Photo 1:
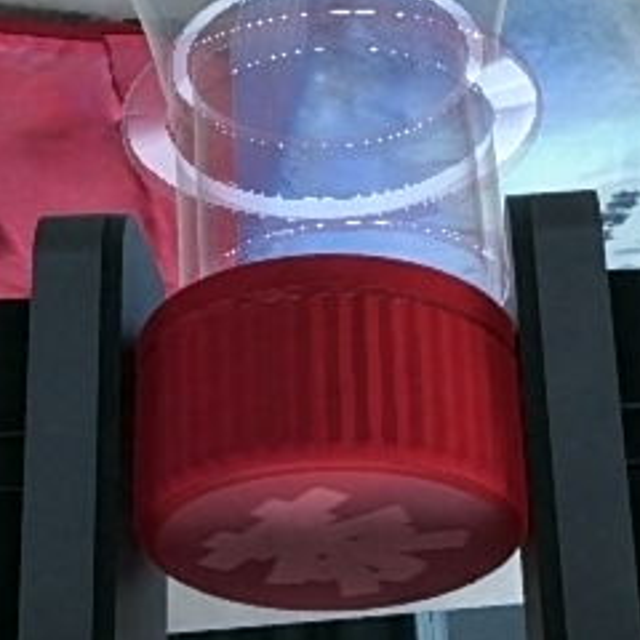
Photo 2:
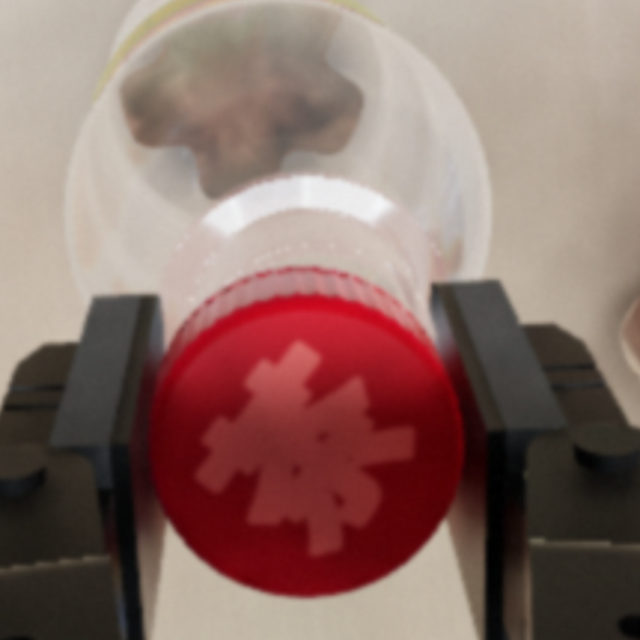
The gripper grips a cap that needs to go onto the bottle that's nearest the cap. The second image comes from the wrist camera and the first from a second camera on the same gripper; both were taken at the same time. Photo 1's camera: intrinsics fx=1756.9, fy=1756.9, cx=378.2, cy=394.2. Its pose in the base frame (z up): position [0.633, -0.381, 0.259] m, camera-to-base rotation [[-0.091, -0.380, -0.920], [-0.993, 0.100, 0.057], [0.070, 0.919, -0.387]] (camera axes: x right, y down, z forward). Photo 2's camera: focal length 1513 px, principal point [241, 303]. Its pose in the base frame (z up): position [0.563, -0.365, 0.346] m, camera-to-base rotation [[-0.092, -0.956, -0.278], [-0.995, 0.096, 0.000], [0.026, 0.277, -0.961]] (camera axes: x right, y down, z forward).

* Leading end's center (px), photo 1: [328, 354]
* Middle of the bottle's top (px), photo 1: [346, 301]
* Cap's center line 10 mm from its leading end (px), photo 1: [330, 471]
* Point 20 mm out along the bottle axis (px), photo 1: [364, 555]
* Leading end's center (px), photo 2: [300, 408]
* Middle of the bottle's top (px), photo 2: [315, 360]
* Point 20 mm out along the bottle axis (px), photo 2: [332, 431]
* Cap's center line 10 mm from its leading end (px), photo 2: [303, 435]
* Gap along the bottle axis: 2.3 mm
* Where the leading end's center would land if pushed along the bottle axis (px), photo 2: [299, 400]
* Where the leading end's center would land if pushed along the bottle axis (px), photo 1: [326, 326]

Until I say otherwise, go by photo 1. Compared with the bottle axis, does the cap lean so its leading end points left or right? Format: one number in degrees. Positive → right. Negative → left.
2

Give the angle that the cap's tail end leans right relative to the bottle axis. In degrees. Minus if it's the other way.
-2

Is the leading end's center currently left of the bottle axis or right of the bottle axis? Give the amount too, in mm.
1.7 mm left

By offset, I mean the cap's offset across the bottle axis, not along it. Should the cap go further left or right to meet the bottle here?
right

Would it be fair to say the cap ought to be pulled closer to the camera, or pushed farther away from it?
pulled

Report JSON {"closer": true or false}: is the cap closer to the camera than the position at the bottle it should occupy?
{"closer": false}

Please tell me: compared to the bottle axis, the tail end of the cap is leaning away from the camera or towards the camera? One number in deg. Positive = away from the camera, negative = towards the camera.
-5

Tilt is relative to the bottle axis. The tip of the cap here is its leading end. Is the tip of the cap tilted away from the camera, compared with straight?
Yes

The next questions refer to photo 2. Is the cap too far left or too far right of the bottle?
left
